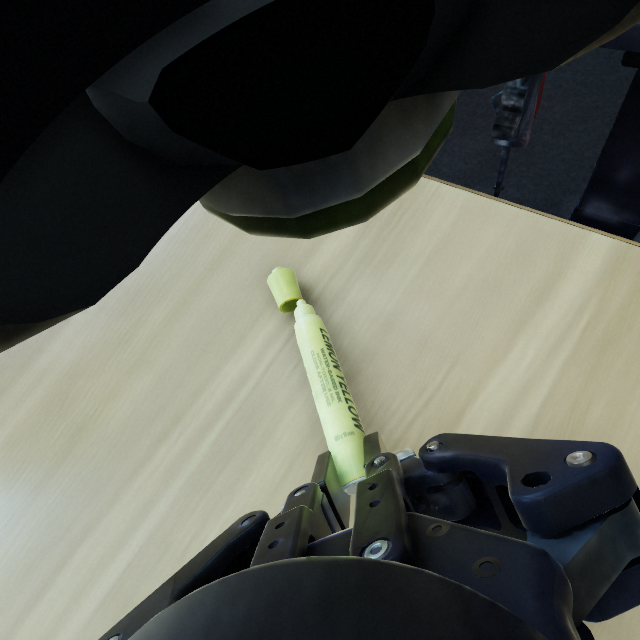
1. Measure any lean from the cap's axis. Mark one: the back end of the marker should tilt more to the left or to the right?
right
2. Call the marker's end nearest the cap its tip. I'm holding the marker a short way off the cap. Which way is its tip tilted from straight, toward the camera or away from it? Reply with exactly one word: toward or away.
away
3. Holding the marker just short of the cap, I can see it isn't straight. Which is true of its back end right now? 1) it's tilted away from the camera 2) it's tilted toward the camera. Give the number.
2
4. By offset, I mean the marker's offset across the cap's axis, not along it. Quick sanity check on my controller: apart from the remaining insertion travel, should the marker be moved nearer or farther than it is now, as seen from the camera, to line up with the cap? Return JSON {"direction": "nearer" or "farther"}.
{"direction": "farther"}
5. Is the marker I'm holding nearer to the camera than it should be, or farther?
It's nearer than it should be.
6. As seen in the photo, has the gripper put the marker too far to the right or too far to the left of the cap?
It has put it too far to the right.
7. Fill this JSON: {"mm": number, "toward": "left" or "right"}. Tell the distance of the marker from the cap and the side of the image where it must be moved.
{"mm": 6.0, "toward": "left"}
